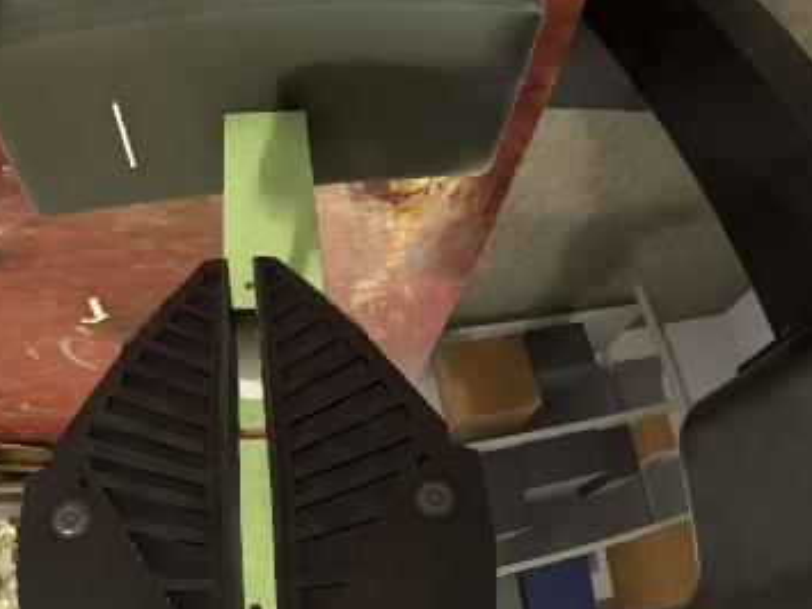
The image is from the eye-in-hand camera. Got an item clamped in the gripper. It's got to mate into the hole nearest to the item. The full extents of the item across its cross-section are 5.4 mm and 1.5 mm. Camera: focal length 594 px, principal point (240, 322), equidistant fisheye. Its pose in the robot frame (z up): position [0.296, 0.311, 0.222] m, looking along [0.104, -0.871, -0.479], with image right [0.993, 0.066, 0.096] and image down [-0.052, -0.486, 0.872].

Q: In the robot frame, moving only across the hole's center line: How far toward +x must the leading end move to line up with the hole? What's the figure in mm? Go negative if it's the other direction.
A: -1
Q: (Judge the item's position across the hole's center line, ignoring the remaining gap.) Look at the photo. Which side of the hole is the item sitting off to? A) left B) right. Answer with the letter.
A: B
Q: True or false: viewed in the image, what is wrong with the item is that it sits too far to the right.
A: True
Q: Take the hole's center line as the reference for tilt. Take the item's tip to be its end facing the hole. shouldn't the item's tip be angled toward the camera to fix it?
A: no
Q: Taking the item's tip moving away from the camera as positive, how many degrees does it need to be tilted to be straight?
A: 5°
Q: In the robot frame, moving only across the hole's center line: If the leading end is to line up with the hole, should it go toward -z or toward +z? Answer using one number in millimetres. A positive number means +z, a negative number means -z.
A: 5
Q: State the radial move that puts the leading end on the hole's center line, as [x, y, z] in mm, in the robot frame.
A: [-1.2, -0.2, 5.4]
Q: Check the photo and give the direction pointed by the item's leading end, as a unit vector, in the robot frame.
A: [0.12, -0.99, 0.09]
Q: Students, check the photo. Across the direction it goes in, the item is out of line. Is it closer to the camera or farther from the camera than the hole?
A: Farther
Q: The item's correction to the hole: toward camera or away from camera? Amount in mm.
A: Toward camera, 5 mm.
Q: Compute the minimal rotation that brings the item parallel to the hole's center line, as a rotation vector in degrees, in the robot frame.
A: [5, 1, 0]
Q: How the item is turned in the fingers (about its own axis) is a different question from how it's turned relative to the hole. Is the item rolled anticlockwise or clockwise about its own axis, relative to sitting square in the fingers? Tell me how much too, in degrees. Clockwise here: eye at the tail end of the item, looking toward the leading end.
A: 5 degrees clockwise
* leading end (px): (253, 396)
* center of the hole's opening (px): (252, 433)
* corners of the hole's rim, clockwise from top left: (239, 429), (265, 428), (265, 438), (239, 439)
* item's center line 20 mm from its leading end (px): (248, 353)
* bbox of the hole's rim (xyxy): [239, 428, 265, 439]
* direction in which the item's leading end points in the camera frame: [0.06, 0.55, 0.83]
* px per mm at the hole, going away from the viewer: 3.7
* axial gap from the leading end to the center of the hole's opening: 12 mm
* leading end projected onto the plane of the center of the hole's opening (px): (255, 413)
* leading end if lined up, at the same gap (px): (250, 418)
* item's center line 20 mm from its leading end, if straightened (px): (248, 361)
